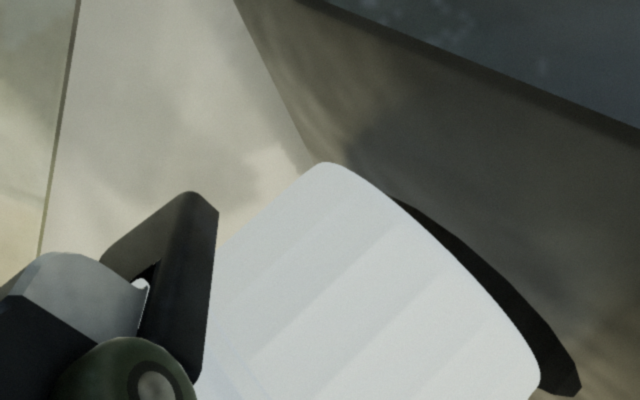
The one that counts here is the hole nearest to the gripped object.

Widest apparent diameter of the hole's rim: 298 px
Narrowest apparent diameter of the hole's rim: 73 px
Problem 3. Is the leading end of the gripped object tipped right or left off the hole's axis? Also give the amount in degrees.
1.6° right
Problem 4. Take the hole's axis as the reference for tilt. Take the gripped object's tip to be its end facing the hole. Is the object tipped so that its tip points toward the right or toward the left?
Its tip points toward the right.
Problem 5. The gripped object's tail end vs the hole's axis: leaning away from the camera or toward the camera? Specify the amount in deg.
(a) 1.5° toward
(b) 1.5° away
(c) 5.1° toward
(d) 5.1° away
d
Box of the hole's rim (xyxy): [352, 190, 580, 397]
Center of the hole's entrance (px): [448, 290]
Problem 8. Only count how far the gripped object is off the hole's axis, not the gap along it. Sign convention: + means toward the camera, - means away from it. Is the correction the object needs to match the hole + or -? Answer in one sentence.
The correction is -.
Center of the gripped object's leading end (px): [419, 264]
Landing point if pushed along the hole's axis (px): [430, 253]
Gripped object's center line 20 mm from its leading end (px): [348, 333]
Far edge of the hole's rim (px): [427, 306]
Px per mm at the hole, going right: 4.7
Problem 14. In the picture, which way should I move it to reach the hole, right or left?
right
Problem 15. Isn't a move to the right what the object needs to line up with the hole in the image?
Yes
